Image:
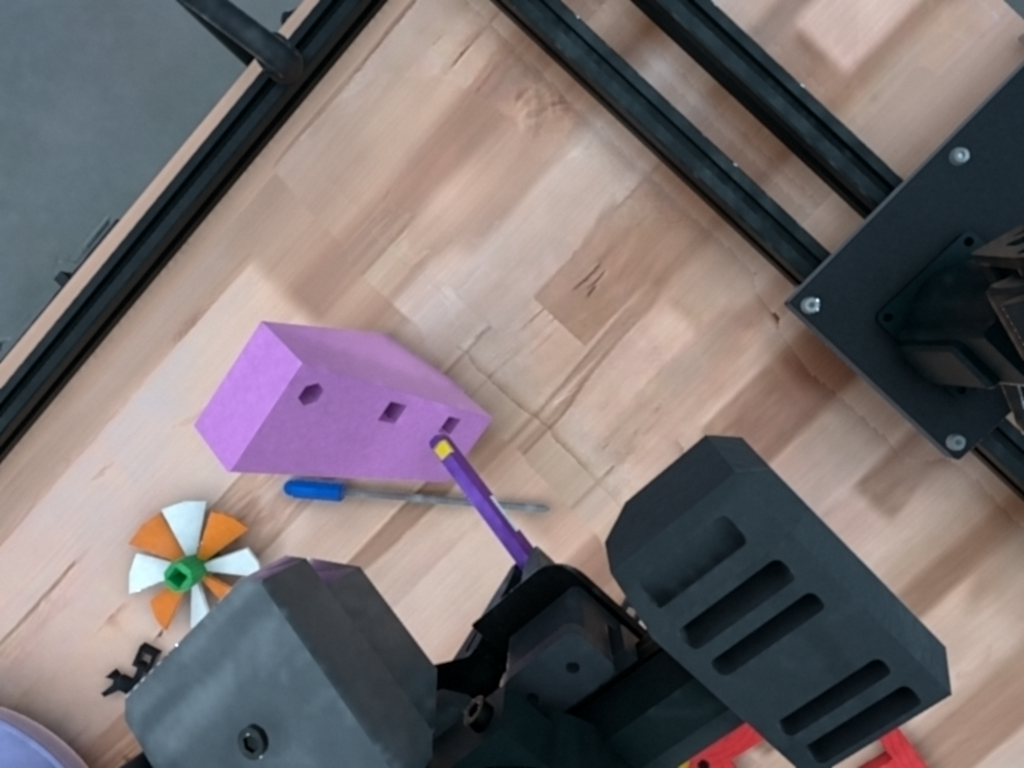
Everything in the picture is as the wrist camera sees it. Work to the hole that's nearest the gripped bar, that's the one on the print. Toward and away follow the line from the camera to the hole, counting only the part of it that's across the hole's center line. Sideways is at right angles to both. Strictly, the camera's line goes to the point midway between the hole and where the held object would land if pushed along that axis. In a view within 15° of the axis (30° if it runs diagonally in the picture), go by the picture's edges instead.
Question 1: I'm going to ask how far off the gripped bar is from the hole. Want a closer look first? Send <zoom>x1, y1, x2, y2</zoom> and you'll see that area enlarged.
<zoom>340, 350, 500, 510</zoom>
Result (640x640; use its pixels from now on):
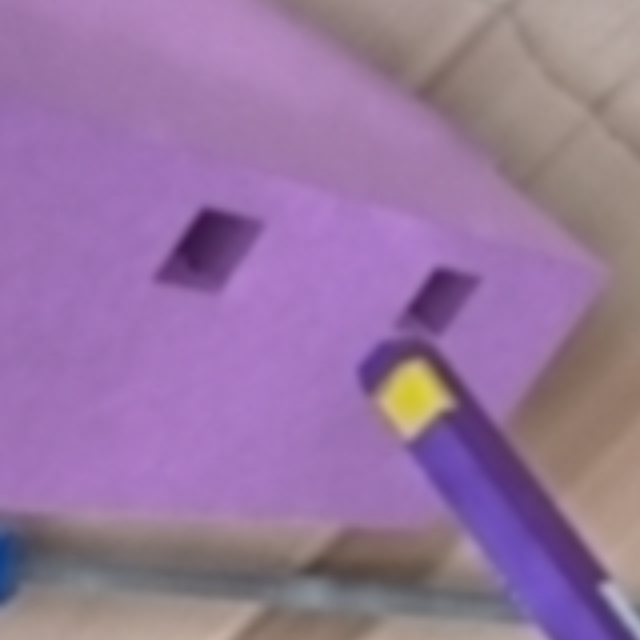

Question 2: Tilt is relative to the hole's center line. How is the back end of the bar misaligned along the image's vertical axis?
Tilted down

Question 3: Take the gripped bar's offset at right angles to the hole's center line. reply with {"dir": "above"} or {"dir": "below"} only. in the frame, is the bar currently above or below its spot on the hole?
{"dir": "above"}

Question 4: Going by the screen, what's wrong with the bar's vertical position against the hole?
It's high

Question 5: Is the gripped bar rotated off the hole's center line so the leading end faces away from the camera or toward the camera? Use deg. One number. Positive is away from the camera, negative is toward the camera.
-10

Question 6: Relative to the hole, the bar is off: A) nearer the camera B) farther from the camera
A

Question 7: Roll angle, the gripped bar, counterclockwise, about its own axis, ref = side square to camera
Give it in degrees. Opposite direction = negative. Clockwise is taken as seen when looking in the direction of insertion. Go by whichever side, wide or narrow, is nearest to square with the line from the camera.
+30

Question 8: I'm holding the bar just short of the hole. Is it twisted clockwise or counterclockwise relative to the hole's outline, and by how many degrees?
Counterclockwise, 9 degrees.

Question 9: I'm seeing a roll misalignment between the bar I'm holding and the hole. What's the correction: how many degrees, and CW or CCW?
9° CW

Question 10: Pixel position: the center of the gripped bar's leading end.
[385, 349]

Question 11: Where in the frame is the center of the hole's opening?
[211, 250]

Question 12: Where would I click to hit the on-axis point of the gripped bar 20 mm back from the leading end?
[498, 499]

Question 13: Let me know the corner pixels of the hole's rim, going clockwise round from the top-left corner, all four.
[202, 204], [270, 221], [219, 295], [149, 281]

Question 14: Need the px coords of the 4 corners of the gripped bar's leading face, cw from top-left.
[380, 335], [422, 329], [390, 363], [347, 371]

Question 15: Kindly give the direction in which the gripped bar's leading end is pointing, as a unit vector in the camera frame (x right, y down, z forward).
[-0.61, -0.73, 0.31]

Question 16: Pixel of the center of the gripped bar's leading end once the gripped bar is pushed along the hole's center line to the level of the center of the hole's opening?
[231, 203]

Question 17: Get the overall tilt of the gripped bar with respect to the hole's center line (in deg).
14

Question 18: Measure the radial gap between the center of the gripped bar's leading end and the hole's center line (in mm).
6
